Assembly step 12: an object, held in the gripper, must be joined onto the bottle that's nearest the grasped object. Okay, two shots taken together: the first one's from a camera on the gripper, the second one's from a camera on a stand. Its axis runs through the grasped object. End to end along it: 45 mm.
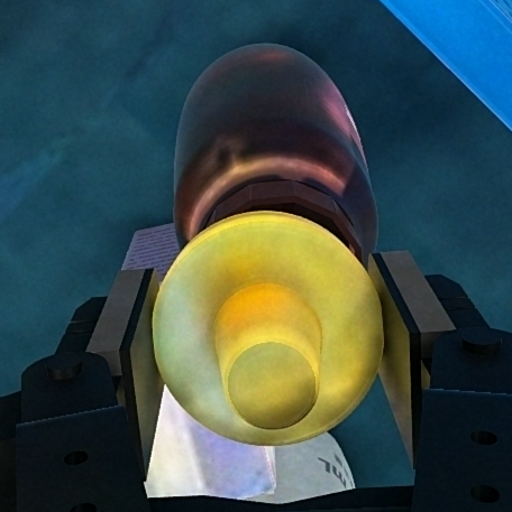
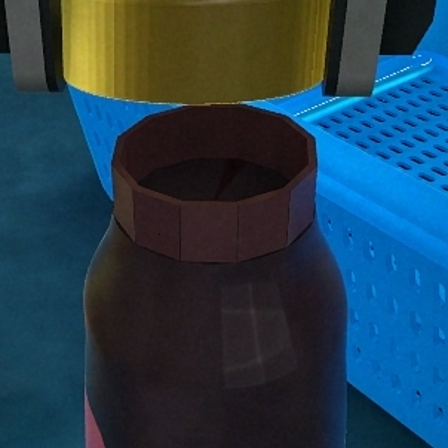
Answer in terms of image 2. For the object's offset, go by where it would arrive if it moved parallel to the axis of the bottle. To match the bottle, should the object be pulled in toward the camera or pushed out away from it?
Pushed out

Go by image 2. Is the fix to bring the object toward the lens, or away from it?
Away from the lens, 1.7 mm.

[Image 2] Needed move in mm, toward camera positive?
-1.7 mm

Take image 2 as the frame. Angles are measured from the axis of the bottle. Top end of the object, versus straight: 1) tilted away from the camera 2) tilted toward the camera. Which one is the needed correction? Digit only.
2

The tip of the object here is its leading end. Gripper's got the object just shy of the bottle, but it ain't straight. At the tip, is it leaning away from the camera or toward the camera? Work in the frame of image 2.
Toward

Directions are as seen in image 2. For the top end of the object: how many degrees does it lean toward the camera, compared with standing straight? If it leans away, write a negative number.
-14°

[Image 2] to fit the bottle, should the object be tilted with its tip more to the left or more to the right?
right

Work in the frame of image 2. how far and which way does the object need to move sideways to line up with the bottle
3.5 mm right
